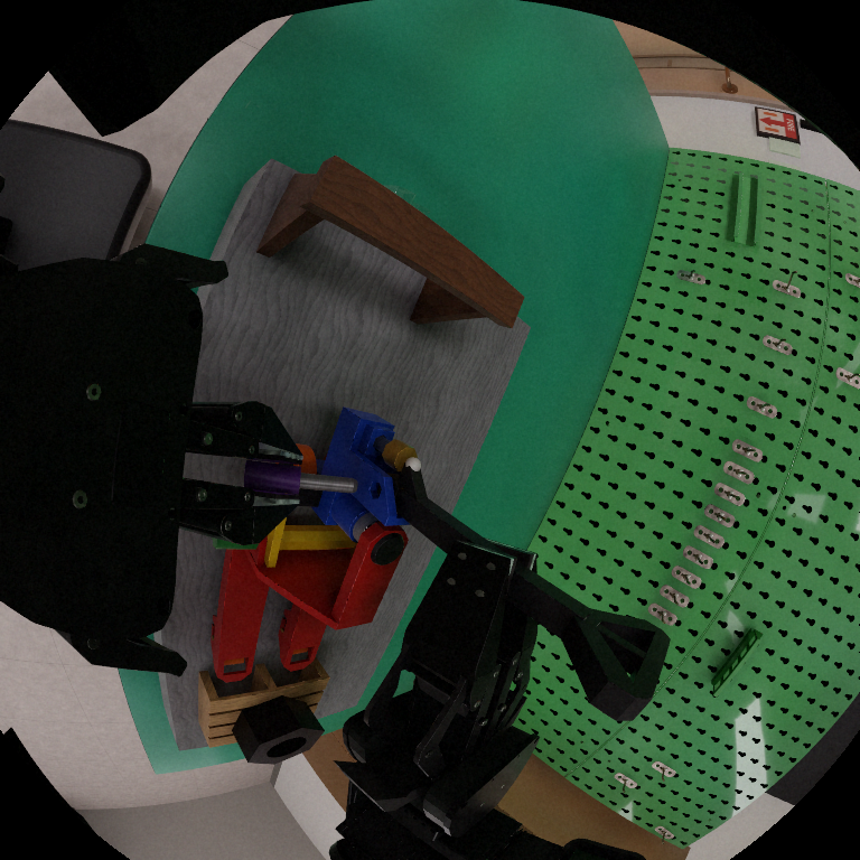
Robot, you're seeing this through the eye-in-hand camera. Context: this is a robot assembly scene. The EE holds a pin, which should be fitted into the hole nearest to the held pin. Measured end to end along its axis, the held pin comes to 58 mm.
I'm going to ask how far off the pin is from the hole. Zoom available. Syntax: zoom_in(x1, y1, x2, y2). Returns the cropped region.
zoom_in(290, 430, 410, 550)
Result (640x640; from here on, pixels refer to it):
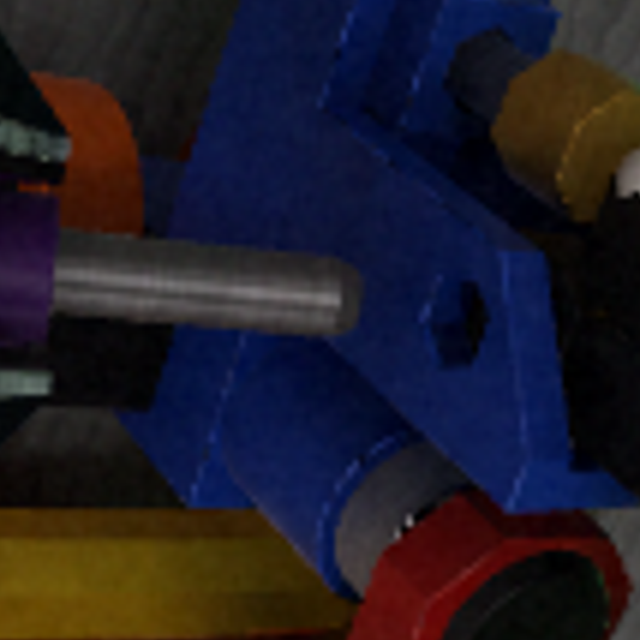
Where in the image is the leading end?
(354, 298)
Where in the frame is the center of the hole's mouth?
(454, 320)
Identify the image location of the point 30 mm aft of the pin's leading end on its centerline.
(52, 269)
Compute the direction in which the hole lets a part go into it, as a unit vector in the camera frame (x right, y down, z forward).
[0.68, 0.16, 0.71]
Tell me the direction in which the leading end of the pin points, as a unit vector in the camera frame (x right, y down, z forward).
[0.91, 0.13, 0.40]
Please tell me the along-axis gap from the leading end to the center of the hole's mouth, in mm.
4.5 mm
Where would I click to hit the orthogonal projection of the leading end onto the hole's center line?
(416, 317)
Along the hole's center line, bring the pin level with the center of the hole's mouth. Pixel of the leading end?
(391, 302)
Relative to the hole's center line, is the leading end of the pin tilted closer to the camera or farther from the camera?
Closer
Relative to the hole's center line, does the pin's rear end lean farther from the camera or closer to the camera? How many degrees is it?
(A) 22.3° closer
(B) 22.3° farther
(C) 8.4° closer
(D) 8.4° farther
B
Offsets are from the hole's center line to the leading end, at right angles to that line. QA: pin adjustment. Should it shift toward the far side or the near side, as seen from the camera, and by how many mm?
Near side, 10.3 mm
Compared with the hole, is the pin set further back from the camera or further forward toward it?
Further back
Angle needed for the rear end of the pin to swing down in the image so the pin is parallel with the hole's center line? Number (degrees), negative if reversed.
0.3
